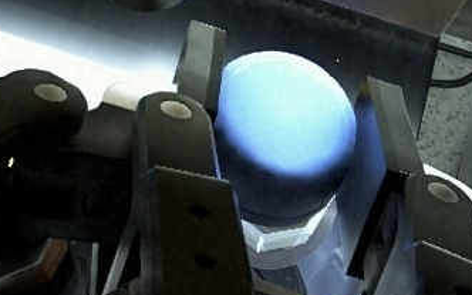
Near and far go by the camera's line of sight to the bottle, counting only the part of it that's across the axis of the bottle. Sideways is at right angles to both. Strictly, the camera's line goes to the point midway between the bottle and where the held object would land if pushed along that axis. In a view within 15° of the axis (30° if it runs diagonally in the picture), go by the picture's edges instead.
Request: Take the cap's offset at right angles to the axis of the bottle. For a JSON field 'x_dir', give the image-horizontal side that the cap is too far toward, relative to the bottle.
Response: left
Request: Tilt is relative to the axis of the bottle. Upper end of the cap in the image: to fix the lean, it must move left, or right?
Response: left
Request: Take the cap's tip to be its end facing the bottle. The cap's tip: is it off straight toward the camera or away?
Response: Toward, by 16°.
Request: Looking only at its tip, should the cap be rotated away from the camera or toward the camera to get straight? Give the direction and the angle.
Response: Away from the camera, 16°
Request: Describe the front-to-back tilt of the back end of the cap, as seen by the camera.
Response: Leaning away from the camera
